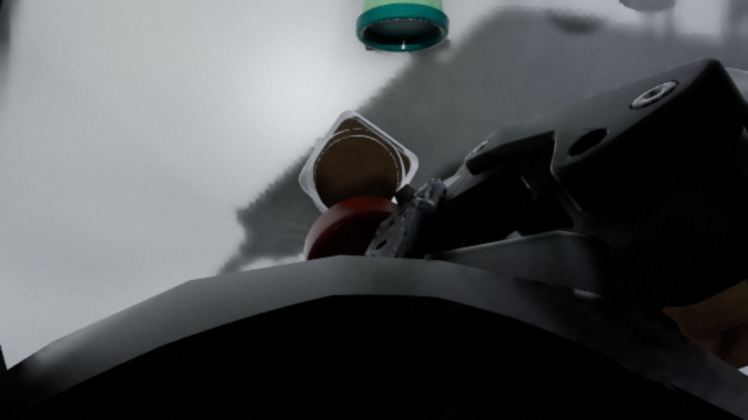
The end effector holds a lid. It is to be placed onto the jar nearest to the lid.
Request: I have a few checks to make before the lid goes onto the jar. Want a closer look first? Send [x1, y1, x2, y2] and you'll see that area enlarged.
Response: [220, 0, 620, 400]
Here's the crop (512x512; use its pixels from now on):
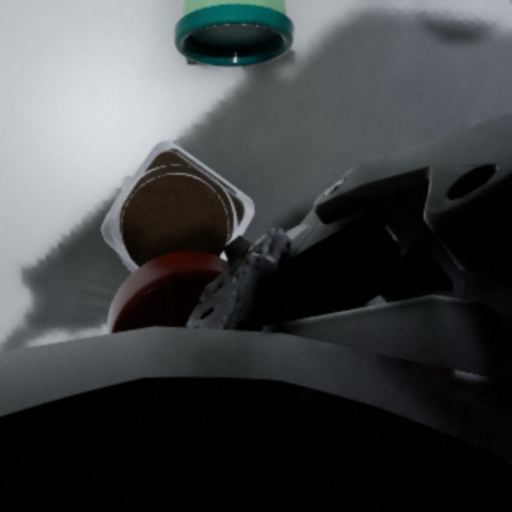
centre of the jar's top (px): [175, 228]
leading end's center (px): [184, 322]
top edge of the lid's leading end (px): [185, 250]
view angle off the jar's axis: 7.1°
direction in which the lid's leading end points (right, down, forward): [-0.18, -0.36, 0.92]
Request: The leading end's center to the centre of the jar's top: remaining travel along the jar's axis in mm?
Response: Hard to tell from nearly end-on: about 4 to 21 mm. A look from the side would settle it.
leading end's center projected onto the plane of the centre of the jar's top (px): [184, 311]
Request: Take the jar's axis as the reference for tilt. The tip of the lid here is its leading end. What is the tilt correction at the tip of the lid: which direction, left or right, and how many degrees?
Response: Right, 10.0°
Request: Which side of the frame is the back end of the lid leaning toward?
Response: Right
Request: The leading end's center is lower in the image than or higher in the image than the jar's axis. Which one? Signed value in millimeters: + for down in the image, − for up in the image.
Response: 26
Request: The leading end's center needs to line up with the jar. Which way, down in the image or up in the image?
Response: up
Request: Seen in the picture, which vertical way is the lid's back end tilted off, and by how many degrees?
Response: Down, 10.2°
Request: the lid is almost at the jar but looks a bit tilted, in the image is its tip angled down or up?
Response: its tip is angled up.
